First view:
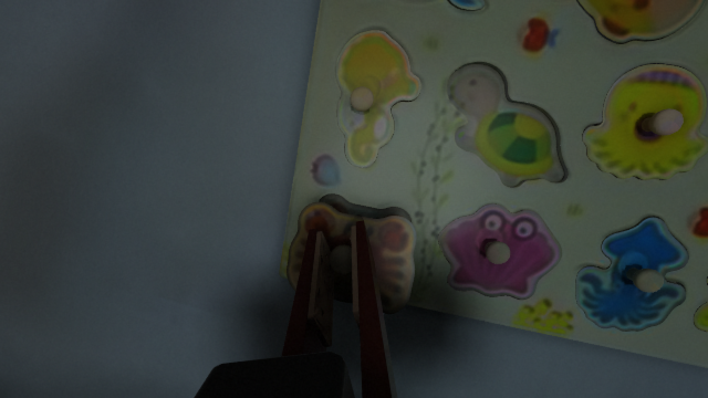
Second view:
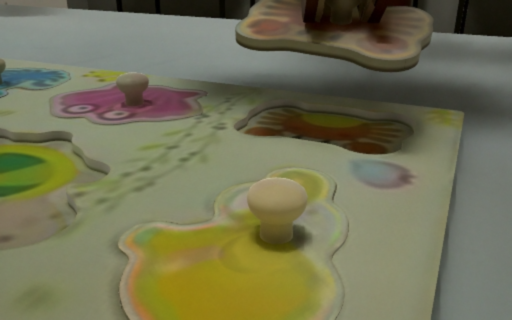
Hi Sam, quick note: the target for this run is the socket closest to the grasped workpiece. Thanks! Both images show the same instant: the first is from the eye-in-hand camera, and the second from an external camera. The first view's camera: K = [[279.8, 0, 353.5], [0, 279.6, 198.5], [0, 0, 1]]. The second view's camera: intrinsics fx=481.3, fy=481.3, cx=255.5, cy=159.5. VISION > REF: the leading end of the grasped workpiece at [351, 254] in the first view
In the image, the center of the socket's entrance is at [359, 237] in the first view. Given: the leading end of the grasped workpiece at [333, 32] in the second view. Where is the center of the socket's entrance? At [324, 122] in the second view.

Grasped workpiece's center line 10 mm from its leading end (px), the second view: [336, 1]
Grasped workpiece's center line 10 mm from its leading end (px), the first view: [348, 256]
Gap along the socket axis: 31.0 mm
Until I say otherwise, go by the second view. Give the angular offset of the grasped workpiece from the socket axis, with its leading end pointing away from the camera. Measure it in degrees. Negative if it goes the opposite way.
14
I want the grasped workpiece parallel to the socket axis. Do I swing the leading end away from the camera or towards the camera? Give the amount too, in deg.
14° towards
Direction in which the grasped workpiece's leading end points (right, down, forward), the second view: [0.01, 0.79, 0.61]
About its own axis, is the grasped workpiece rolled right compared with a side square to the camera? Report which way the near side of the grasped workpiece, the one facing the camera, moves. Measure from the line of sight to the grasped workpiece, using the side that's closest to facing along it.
No
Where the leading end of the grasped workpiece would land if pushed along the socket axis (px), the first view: [357, 237]
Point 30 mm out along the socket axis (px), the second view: [330, 35]
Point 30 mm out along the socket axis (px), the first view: [354, 253]
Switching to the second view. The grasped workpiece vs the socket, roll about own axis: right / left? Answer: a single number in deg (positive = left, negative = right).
-3
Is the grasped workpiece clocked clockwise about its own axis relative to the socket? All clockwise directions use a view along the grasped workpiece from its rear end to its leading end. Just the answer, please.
No
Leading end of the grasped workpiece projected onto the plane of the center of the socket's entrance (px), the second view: [327, 122]
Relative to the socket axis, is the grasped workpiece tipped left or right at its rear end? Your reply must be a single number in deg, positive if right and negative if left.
1
